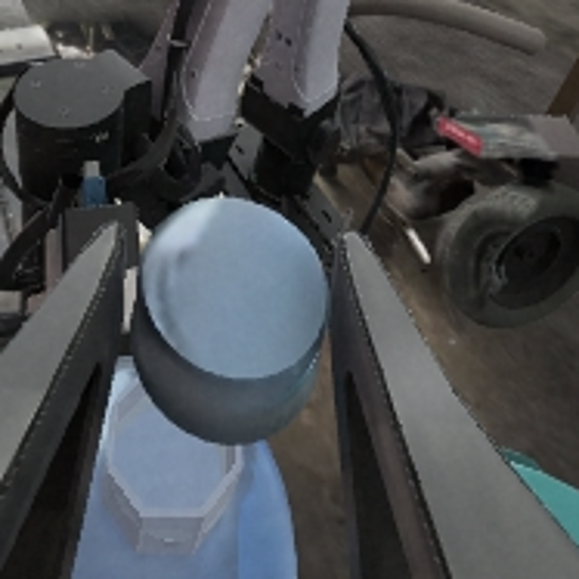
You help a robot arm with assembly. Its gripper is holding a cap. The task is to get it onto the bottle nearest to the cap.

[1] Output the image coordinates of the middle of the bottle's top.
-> (177, 432)

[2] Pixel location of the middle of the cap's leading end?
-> (225, 332)

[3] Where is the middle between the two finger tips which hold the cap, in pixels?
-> (230, 249)

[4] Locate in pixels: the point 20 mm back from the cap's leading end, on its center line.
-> (242, 276)

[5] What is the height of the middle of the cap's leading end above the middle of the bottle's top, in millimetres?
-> 29.7 mm

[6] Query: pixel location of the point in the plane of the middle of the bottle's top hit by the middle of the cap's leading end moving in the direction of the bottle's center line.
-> (201, 415)

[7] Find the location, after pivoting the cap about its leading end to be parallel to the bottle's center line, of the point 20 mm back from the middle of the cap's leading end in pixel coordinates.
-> (245, 262)

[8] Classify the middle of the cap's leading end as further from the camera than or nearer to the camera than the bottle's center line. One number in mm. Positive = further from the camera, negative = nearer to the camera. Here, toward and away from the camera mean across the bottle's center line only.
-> 4.4

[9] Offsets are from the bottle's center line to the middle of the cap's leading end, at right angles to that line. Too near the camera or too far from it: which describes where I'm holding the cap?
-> Too far from it.

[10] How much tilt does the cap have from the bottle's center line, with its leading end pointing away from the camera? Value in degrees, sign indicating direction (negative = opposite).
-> 7

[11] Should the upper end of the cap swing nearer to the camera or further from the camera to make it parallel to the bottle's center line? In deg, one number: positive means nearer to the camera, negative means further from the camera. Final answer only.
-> -7

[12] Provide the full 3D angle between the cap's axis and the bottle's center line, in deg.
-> 7°
